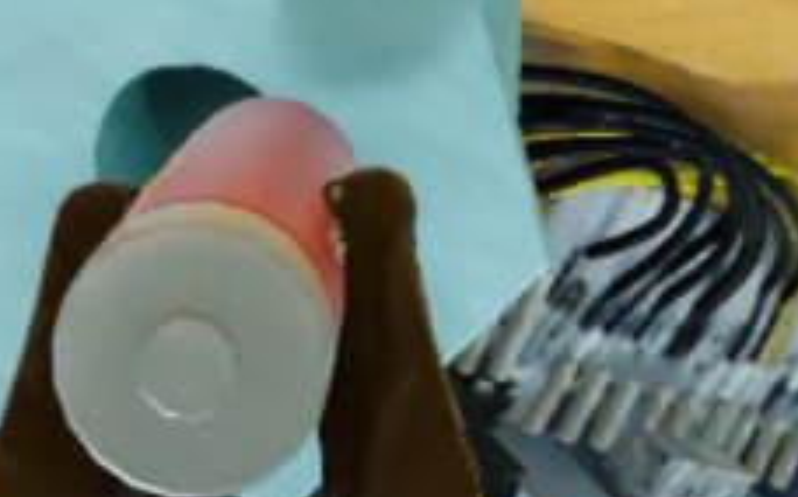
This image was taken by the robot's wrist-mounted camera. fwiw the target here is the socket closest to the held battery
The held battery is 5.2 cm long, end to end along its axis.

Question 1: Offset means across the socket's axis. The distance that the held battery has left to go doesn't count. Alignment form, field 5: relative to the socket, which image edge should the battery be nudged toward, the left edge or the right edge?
Left edge
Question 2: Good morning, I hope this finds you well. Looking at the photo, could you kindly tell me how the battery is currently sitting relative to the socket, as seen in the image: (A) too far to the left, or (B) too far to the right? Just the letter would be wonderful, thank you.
B
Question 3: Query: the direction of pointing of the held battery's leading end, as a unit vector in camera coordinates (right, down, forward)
[0.10, 0.02, 0.99]
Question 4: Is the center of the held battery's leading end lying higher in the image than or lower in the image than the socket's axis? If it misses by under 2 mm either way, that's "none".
none
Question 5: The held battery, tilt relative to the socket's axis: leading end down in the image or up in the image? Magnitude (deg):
down, 5°
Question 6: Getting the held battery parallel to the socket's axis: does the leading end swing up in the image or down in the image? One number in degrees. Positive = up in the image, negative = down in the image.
5
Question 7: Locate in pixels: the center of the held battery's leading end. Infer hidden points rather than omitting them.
[271, 186]
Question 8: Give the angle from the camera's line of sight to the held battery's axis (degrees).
11°
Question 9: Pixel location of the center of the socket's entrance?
[191, 161]
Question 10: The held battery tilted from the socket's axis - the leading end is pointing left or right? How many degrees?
right, 1°
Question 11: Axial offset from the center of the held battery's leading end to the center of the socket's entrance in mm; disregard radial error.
5.5 mm
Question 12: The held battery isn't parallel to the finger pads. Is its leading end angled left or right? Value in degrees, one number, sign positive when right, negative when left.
0
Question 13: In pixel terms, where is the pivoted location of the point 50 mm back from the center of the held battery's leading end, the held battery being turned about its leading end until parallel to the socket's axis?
[209, 441]
